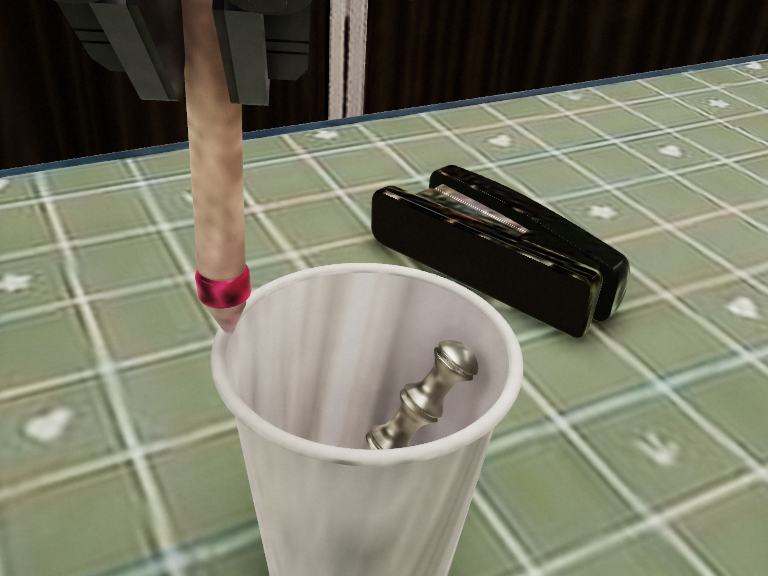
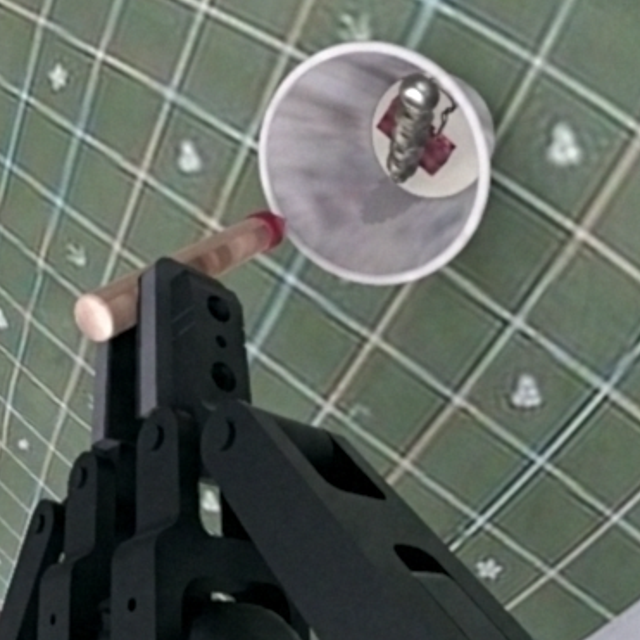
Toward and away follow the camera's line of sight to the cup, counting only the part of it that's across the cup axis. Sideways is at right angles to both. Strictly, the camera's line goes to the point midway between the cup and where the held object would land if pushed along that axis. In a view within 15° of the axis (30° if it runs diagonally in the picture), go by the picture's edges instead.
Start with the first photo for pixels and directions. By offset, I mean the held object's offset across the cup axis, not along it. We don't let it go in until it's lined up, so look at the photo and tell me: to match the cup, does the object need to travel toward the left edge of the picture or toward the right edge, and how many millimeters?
Toward the right edge, 32.7 mm
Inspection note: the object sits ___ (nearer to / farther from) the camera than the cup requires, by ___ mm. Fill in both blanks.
Farther from, 3.4 mm
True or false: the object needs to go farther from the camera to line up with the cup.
False
